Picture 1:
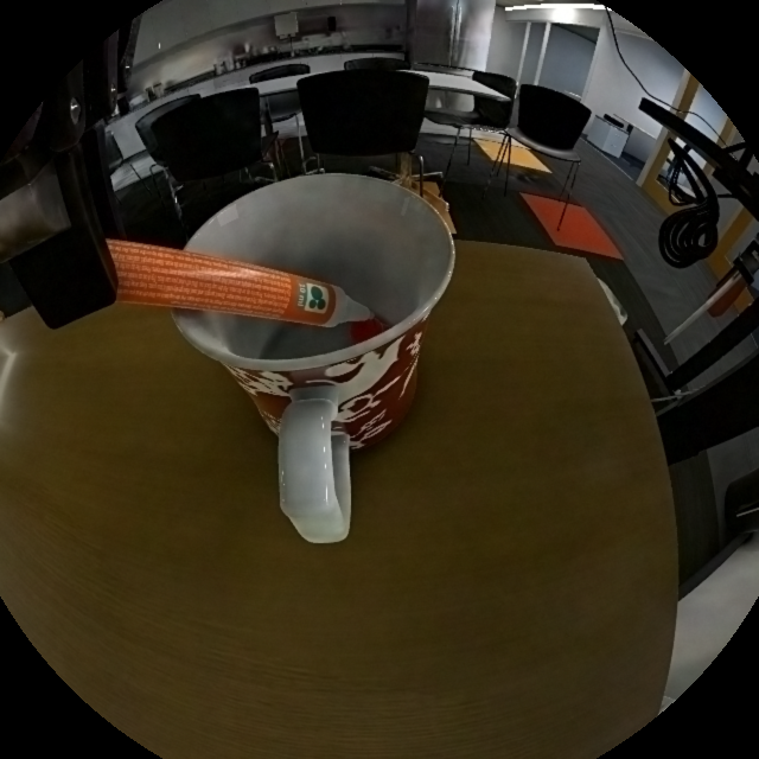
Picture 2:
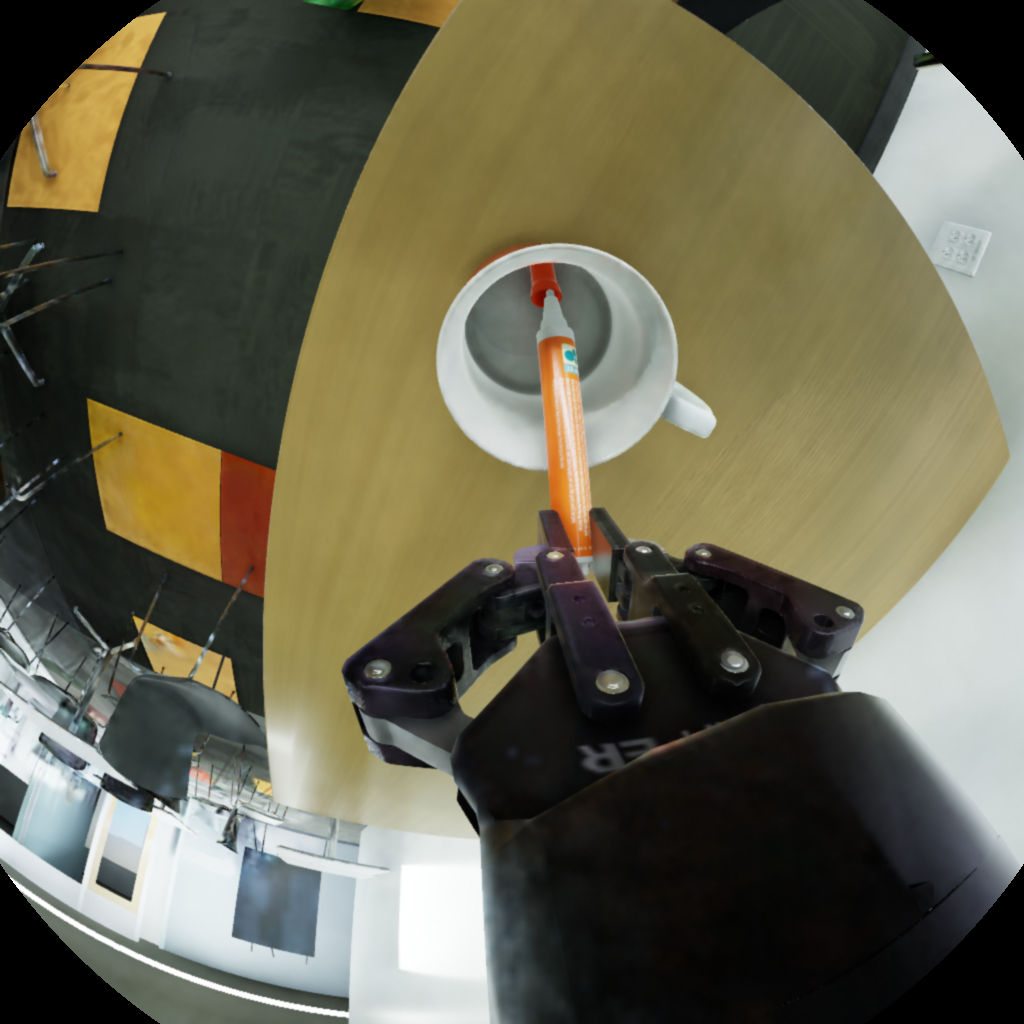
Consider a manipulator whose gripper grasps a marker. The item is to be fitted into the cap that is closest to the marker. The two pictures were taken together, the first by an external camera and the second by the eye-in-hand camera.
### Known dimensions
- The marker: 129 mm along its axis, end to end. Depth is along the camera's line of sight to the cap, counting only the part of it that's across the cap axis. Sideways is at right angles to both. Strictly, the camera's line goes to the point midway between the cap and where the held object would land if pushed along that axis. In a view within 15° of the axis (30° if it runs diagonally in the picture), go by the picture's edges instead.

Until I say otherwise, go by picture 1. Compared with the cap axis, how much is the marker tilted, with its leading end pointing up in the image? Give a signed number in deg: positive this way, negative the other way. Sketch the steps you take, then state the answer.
Leading end at (372, 315)
50 mm back along its center line: (278, 295)
If it were straight, that would be at (287, 283)
The difference has a component of 13.9 px down in the image
At about 2.96 px/mm, that's 13.9 / 2.96 = 4.7 mm
Its rear end leans asin(4.7 / 50) = 5° that way, so its leading end points up in the image
=> 5
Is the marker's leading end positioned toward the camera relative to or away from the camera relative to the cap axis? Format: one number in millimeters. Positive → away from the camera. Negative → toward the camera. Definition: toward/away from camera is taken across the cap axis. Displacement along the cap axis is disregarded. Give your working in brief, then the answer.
Picture 1: leading end at (372, 315), cap at (362, 329)
Picture 2: leading end at (549, 290), cap at (546, 298)
Let g be the gap along the axis, d the offset away from picture 1's camera, and s the offset downward in picture 1
s ≈ -7.5 mm
In picture 1 it looks -2.1 mm out along the axis: 0.62 g + 0.78 d + 0.03 s = -2.1
In picture 2 it looks 2.0 mm across the axis (right is positive): -0.94 d + 0.34 s = 2.0
Solving: g = 3.1 mm, d = -4.8 mm
=> -4.8
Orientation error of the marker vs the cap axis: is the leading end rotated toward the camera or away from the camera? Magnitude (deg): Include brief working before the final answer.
Leading end at (372, 315)
50 mm back along its center line: (278, 295)
If it were straight, that would be at (287, 283)
The difference has a component of 5.1 px away from the camera
At about 1.66 px/mm, that's 5.1 / 1.66 = 3.1 mm
Its rear end leans asin(3.1 / 50) = 4° that way, so its leading end points toward the camera
=> Toward, 4°
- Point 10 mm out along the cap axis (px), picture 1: (349, 325)
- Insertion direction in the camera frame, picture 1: [0.55, 0.06, 0.84]
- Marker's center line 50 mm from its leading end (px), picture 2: (560, 385)
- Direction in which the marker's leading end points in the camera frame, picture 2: [-0.06, -0.99, 0.12]
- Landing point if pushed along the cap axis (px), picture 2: (549, 285)
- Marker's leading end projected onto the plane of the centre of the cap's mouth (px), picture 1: (376, 317)
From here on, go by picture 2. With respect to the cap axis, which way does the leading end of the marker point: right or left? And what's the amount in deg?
Right, 2°
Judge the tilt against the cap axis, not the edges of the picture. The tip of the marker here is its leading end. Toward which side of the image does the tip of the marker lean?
Right
